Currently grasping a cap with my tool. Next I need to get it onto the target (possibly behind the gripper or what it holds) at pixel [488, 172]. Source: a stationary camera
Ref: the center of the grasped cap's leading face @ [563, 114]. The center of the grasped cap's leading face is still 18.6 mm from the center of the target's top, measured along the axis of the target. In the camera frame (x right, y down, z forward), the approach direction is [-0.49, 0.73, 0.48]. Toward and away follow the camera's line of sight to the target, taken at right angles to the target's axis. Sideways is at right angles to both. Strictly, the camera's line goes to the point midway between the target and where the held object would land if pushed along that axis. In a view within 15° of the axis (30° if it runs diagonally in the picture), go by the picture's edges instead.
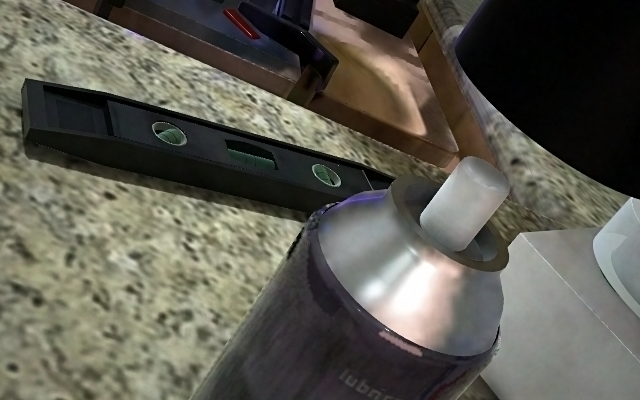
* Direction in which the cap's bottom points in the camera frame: [-0.48, 0.73, 0.48]
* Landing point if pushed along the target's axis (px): [507, 184]
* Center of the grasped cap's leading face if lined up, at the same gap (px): [543, 101]
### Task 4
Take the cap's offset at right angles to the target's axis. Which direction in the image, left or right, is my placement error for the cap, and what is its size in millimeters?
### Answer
Right, 5 mm
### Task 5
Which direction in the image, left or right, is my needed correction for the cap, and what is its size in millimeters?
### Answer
Left, 5 mm
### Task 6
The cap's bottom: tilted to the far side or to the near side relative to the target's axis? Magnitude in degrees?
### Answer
0°
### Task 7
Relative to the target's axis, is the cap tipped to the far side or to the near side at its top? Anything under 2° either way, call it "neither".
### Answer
neither
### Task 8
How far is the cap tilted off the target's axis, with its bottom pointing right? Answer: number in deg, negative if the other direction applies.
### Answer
0
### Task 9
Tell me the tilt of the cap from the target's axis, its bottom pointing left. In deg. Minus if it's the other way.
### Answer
0
